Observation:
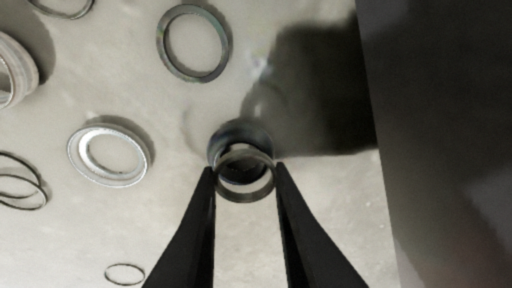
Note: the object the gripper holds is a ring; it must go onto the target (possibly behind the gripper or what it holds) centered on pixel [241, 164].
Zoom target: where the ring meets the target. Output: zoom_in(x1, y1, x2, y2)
zoom_in(200, 100, 320, 220)
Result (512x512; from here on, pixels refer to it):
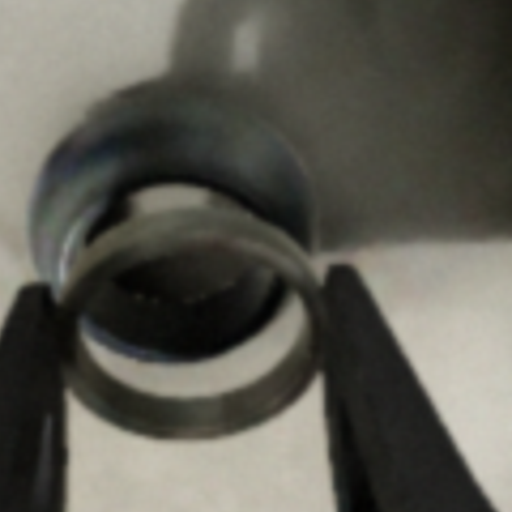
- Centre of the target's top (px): x=175, y=274
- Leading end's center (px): x=192, y=316
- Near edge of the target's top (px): x=170, y=165
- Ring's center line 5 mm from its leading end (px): x=193, y=342
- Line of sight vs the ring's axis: 41°
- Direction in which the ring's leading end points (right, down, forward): [-0.09, -0.52, 0.85]

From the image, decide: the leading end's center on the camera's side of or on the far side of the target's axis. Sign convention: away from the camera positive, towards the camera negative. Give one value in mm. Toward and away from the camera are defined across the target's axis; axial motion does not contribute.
-3.6

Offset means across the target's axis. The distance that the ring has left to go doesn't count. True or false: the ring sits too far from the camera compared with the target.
False

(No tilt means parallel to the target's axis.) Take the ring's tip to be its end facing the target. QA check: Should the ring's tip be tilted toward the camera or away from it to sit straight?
The tip should be tilted 4° away from the camera.

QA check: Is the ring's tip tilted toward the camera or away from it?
The tip is tilted 4° toward the camera.
